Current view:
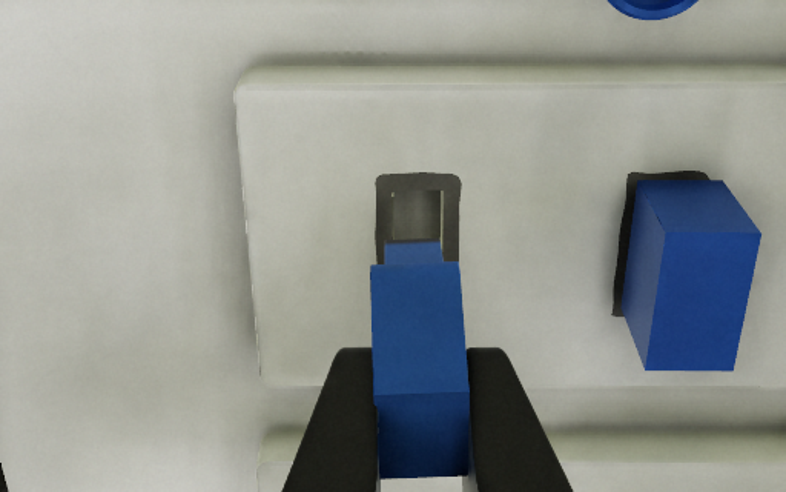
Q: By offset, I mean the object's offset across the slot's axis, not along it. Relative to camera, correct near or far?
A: Far
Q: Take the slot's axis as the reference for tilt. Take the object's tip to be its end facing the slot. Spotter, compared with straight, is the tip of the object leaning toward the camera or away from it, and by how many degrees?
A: Away from the camera, 4°
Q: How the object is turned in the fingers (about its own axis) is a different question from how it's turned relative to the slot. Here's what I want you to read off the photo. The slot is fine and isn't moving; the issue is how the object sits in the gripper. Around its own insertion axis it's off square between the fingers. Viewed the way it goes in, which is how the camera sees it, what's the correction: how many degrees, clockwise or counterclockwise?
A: 2 degrees clockwise
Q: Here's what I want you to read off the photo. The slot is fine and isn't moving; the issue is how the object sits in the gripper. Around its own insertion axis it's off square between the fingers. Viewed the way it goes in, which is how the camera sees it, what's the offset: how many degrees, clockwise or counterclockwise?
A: 2 degrees counterclockwise
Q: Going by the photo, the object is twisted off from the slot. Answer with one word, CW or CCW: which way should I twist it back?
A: CW
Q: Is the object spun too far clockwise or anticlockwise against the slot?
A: anticlockwise
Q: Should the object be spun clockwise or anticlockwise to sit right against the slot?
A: clockwise
